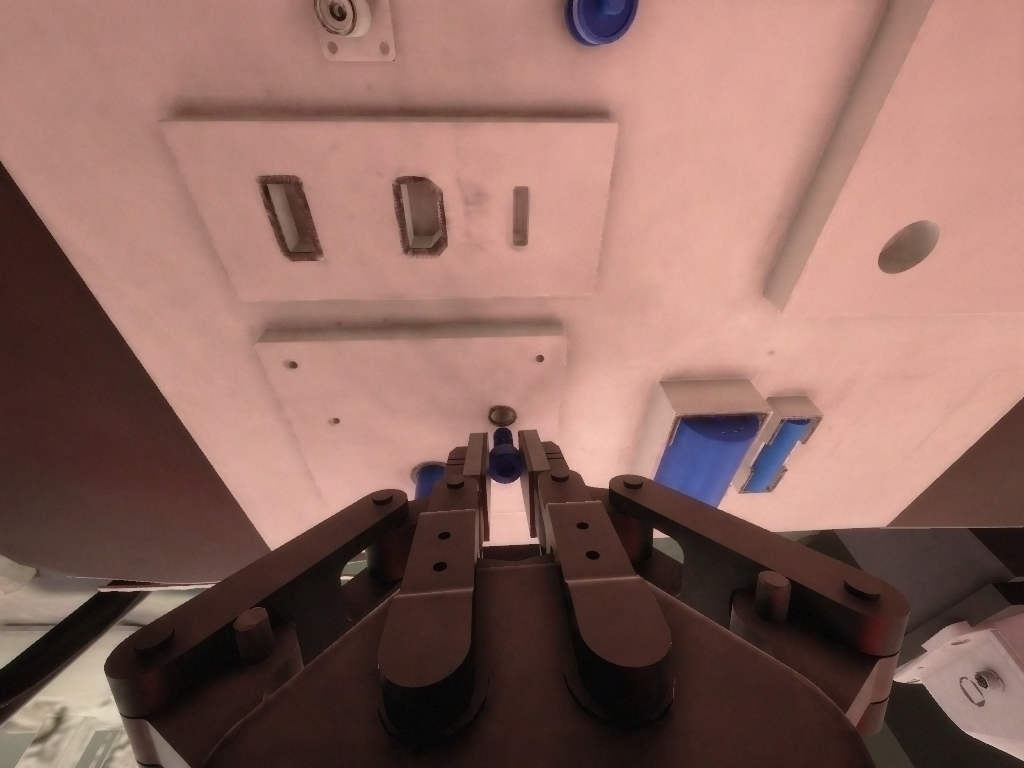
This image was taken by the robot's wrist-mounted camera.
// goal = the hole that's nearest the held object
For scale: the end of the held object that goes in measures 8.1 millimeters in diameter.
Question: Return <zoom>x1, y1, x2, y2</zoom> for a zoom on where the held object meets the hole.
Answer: <zoom>430, 390, 560, 520</zoom>
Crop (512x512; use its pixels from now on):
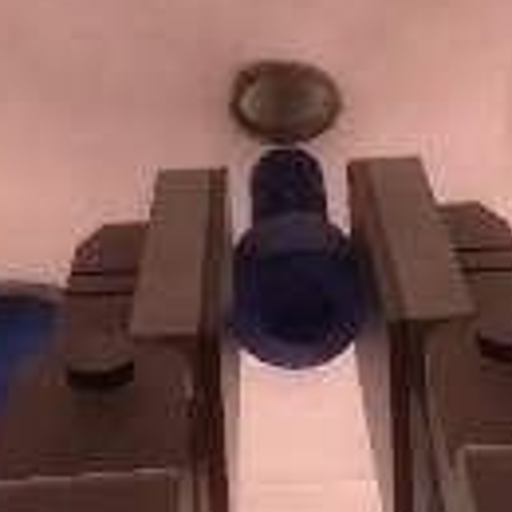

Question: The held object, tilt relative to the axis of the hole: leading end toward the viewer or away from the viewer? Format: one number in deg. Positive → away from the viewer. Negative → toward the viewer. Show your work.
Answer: If it were straight, the held object would be seen about 47° from end-on
It's seen about 25° from end-on
Its tail end leans 47 - 25 = 22° toward the viewer, so its leading end points away from the viewer
=> 22

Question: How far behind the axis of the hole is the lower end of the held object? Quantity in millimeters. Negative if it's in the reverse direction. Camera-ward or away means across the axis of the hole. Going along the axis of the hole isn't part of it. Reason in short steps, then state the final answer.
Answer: Leading end at (286, 180), hole at (282, 103)
Gap along the axis ≈ 2.8 mm
Pushed straight in, it lands at (285, 161)
Its miss has a component of 58.2 px away from the viewer
Scale that way ≈ 6.59 px/mm
Offset = 58.2 / 6.59 = 8.8 mm
=> 8.8

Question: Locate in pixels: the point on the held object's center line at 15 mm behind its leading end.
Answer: (291, 245)

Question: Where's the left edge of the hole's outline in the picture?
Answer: (240, 105)

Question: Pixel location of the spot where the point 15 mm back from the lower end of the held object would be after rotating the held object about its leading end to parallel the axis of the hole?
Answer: (293, 289)

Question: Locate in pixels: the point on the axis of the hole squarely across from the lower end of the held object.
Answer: (284, 122)

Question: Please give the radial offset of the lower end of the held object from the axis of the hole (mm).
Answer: 8.8
